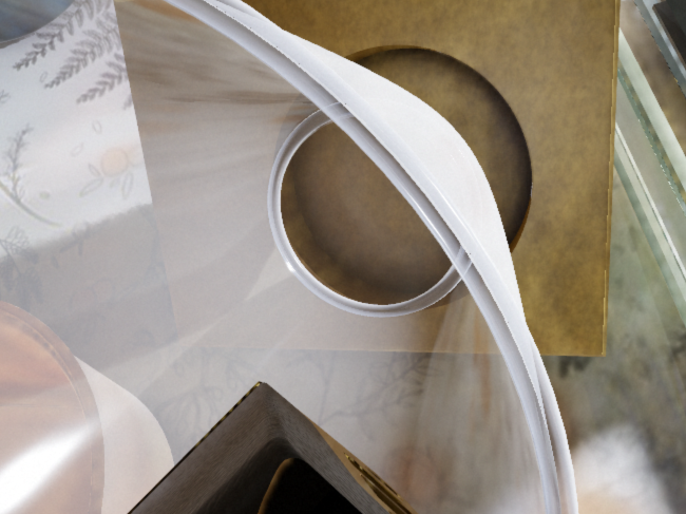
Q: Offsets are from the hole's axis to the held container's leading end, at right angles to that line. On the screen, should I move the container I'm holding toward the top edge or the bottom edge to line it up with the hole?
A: top
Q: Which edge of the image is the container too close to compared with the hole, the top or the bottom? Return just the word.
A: bottom
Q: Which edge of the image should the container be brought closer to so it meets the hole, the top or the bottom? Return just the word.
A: top
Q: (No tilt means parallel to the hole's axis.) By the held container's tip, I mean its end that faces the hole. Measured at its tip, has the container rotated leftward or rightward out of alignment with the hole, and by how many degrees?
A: Rightward, 1.8°
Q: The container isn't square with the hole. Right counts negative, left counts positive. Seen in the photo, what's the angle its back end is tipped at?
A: 1.8°
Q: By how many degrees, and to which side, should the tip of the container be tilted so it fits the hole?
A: 1.8° to the left
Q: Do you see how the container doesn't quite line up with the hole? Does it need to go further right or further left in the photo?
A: It needs to go further right.
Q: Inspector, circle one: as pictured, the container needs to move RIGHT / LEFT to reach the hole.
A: Right
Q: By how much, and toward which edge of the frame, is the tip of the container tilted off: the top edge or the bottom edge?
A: 2.3° toward the top edge
